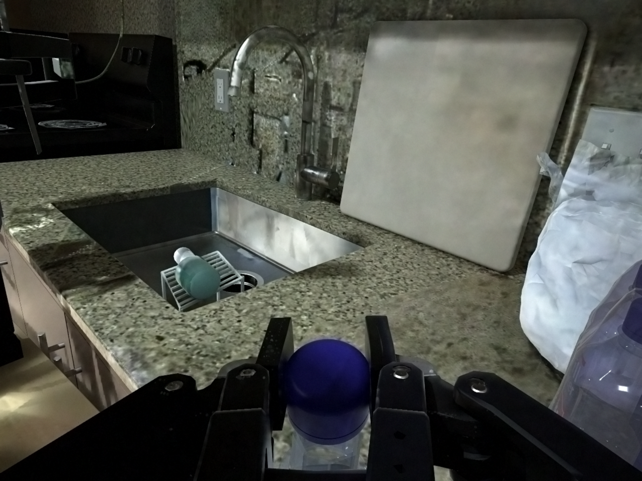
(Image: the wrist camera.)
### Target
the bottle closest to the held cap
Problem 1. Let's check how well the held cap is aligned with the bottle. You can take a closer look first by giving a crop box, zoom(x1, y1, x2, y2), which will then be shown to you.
zoom(230, 291, 420, 481)
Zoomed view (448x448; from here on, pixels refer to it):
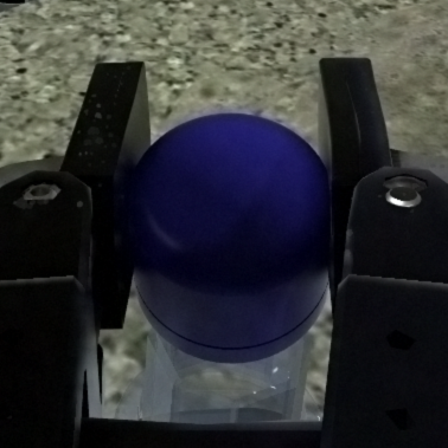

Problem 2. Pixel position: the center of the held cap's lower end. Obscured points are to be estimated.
[231, 269]

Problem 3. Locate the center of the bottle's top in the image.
[230, 336]

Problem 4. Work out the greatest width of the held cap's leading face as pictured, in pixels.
195

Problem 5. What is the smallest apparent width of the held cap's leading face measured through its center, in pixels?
176

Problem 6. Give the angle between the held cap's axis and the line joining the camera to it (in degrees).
33

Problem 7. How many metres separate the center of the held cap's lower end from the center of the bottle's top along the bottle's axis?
0.0056 m

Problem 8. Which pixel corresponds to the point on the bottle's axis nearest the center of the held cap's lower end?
[233, 307]

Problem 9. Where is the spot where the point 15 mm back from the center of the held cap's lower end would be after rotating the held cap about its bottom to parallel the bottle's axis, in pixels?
[240, 188]

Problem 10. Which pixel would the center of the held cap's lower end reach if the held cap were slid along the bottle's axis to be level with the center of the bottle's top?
[228, 298]

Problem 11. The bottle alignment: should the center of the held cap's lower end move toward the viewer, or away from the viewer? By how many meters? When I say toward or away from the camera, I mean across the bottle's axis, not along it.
0.0073 m toward

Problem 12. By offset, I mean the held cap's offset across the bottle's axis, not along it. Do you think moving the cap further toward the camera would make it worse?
No

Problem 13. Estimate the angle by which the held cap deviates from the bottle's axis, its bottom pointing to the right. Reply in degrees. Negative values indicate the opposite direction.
4

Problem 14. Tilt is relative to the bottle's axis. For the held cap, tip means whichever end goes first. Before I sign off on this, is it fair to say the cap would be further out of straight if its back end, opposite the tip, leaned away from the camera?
No

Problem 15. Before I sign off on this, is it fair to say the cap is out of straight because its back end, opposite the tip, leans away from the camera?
No

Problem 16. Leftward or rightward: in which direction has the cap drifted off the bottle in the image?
Leftward

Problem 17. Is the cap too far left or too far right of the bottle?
left

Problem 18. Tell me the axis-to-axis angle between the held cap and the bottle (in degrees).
15

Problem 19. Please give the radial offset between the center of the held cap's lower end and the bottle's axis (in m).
0.0073
